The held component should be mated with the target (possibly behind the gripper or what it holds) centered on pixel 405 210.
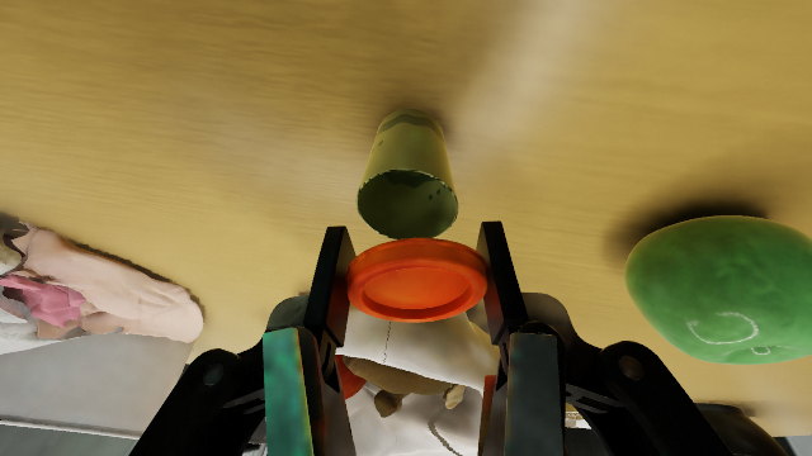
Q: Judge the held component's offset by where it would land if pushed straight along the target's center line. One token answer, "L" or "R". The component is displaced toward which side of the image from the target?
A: R
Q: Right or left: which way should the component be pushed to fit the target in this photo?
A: It should be pushed to the left.
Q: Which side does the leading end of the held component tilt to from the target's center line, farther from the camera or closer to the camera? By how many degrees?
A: farther, 1.1°
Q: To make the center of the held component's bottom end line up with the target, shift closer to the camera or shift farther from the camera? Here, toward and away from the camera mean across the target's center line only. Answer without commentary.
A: closer
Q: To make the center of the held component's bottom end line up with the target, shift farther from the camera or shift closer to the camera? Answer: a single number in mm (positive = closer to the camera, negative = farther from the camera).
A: 2.3
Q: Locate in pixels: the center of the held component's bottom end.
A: (416, 278)
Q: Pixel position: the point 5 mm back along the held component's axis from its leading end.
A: (417, 290)
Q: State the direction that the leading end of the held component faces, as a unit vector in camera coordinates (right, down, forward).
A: [-0.02, -0.77, 0.64]
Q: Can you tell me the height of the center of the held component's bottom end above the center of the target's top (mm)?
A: 30.8 mm
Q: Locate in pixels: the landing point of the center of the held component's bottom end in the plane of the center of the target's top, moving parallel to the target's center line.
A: (423, 216)
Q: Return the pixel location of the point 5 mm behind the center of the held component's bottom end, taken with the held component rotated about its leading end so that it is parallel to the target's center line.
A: (415, 290)
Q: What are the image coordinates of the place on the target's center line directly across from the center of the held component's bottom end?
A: (395, 271)
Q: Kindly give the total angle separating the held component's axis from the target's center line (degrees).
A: 8.0°
